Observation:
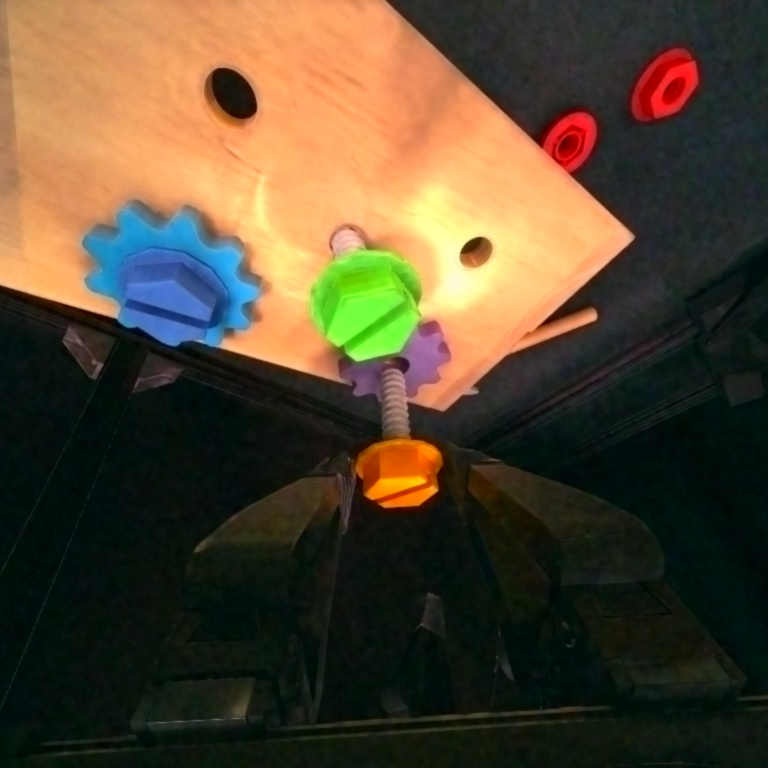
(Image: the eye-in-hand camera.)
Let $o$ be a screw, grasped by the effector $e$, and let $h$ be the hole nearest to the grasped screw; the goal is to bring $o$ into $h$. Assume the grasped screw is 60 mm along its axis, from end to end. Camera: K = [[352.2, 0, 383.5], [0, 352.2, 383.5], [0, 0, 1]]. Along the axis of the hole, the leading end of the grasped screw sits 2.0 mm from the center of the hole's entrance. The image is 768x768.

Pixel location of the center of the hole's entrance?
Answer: (395, 367)
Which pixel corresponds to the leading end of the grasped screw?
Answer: (391, 375)
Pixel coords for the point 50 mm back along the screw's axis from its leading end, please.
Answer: (398, 469)
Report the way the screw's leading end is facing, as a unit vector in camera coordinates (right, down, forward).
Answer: [-0.04, -0.73, 0.68]
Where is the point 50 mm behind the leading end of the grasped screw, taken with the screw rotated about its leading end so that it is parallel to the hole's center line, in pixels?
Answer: (412, 470)
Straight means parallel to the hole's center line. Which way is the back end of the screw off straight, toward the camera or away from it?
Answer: Toward the camera, by 2.9°.
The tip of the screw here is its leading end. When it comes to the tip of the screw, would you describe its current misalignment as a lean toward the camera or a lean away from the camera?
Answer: Away
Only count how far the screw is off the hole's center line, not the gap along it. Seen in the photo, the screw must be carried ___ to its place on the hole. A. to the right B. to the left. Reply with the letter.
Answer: A
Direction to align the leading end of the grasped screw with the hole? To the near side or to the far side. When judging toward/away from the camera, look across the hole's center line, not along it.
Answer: near side
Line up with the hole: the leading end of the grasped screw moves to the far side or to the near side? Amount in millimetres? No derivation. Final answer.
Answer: near side, 3 mm
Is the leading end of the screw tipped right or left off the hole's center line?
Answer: right
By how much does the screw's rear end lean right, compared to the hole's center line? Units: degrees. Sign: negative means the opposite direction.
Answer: -6.2
